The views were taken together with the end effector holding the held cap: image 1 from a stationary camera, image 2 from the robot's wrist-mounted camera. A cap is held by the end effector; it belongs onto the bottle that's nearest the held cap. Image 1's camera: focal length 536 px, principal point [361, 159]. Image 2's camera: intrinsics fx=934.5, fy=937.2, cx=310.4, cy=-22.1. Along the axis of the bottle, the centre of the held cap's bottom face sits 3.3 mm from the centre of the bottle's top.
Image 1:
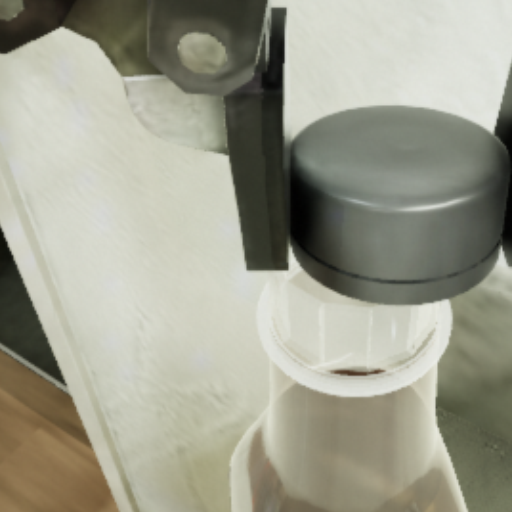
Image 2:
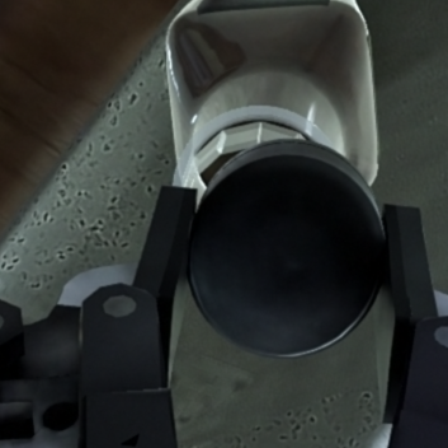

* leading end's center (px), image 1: [394, 233]
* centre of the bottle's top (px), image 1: [356, 244]
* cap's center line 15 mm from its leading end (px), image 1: [399, 160]
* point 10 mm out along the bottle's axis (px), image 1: [358, 201]
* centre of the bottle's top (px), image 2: [256, 218]
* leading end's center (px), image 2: [287, 232]
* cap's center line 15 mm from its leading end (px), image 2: [287, 255]
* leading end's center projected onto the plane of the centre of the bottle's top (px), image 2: [287, 226]
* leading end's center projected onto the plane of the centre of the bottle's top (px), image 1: [393, 247]

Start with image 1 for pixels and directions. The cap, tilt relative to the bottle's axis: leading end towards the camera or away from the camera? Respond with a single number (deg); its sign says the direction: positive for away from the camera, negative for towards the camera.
-5

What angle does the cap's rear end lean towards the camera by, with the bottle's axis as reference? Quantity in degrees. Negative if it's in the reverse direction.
-5
